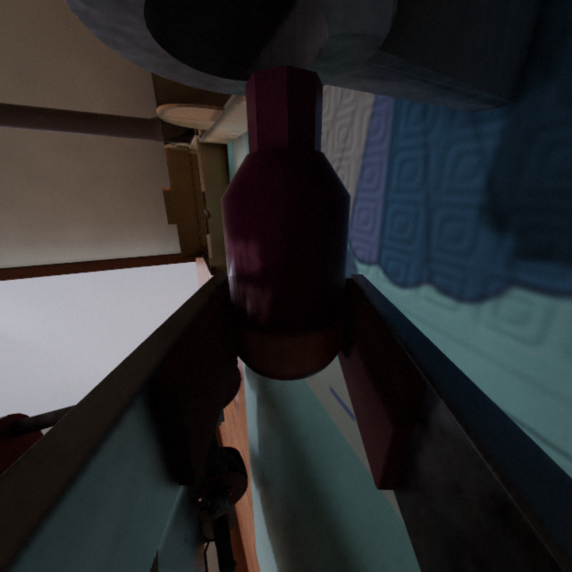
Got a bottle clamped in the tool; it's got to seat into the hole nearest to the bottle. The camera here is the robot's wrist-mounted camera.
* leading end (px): [284, 85]
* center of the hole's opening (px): [241, 42]
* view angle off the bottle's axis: 70°
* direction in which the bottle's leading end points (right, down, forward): [-0.02, -0.94, -0.35]
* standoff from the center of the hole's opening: 5.7 mm
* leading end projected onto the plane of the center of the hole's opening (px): [284, 49]
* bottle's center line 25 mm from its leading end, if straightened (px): [284, 211]

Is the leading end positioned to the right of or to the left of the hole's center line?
right

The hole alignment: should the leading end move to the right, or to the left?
left

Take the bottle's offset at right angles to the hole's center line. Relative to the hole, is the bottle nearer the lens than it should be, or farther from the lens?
Farther

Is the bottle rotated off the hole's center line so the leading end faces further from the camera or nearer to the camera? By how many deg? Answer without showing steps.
1° further

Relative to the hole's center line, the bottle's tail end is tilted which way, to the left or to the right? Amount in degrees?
1° right

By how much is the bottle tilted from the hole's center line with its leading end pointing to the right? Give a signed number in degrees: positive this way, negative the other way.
-1
